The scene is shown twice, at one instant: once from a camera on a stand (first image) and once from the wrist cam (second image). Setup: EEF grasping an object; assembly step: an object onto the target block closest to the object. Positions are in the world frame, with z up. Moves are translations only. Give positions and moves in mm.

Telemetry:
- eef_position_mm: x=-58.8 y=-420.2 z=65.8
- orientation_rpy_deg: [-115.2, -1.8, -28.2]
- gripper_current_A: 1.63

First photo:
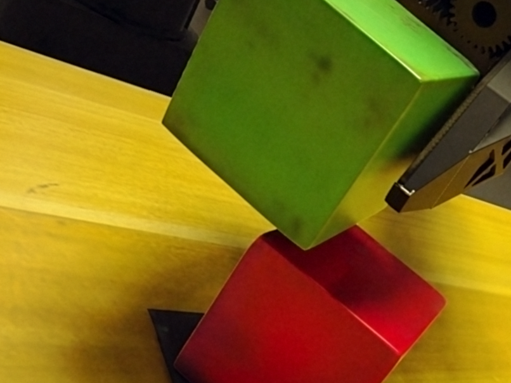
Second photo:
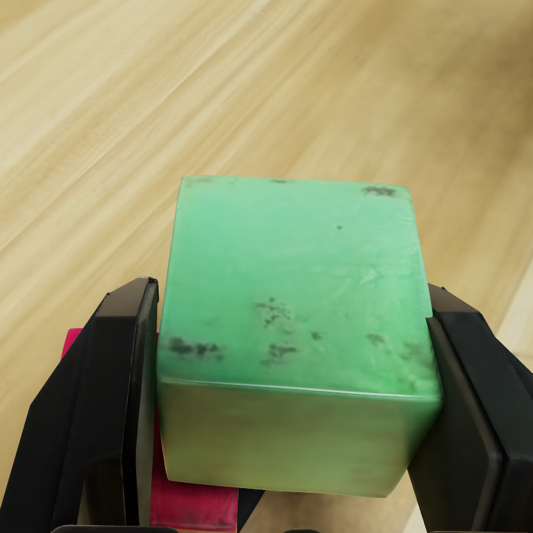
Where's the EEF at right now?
x=-58.8 y=-420.2 z=65.8
